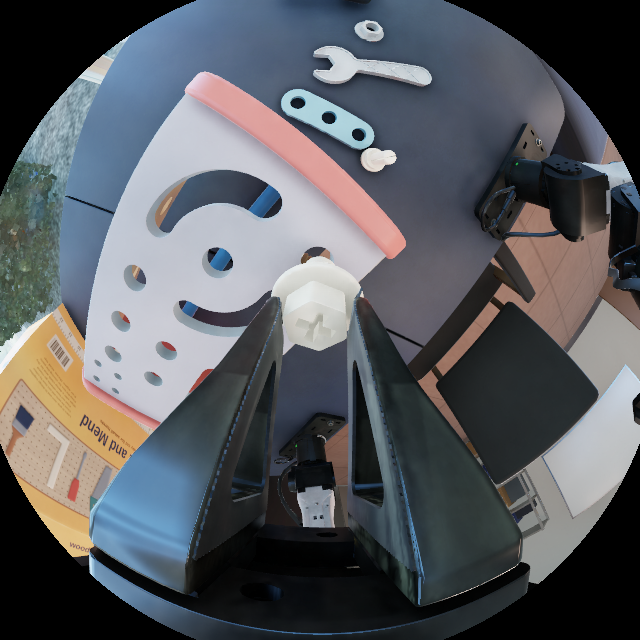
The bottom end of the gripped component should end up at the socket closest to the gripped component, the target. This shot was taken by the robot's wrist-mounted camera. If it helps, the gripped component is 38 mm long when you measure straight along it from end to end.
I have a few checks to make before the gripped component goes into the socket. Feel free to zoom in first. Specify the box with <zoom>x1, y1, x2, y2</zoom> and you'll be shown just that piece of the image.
<zoom>270, 220, 410, 360</zoom>
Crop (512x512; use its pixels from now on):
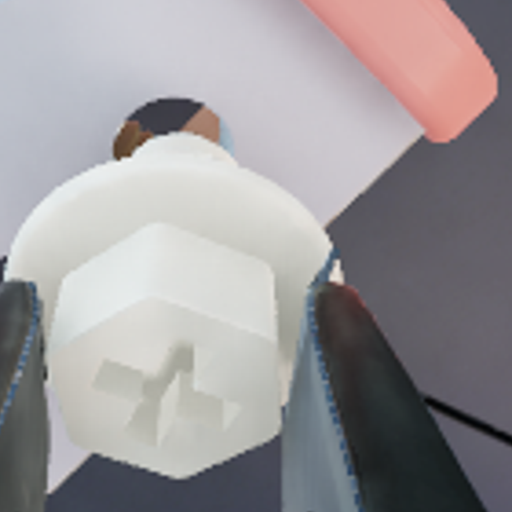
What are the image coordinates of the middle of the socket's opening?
[172, 155]
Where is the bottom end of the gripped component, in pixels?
[179, 175]
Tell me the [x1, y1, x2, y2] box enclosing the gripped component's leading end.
[126, 128, 232, 220]
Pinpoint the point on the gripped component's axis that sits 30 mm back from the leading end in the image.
[166, 336]
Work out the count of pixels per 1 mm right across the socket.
7.9
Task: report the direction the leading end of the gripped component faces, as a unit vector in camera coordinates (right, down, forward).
[0.04, -0.67, 0.74]
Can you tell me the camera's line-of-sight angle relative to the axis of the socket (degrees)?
20.8°
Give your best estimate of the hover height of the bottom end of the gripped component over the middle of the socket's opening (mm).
6.3 mm
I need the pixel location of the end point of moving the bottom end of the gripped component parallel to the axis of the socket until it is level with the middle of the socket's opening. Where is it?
[173, 158]
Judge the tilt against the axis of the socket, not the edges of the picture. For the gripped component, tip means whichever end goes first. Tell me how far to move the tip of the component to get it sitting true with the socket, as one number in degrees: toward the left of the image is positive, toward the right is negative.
11.5°
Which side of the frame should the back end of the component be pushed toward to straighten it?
Right
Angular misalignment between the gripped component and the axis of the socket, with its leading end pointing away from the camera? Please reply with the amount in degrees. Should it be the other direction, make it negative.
-5.6
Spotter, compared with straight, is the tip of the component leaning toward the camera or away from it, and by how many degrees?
Toward the camera, 5.6°
